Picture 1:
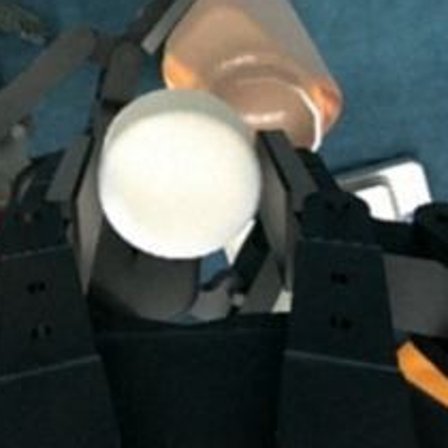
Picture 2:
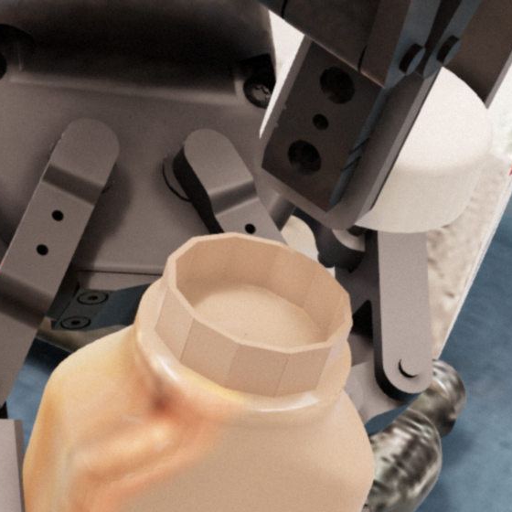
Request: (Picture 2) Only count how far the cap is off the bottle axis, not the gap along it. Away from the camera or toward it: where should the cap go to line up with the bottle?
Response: Toward it
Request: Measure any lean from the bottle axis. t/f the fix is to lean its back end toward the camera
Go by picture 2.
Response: false
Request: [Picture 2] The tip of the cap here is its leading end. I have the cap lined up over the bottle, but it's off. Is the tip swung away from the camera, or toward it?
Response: Away from the camera.
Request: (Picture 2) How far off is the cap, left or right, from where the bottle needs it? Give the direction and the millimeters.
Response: 10.0 mm right
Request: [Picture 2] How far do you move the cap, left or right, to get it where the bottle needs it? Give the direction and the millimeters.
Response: 10.0 mm left
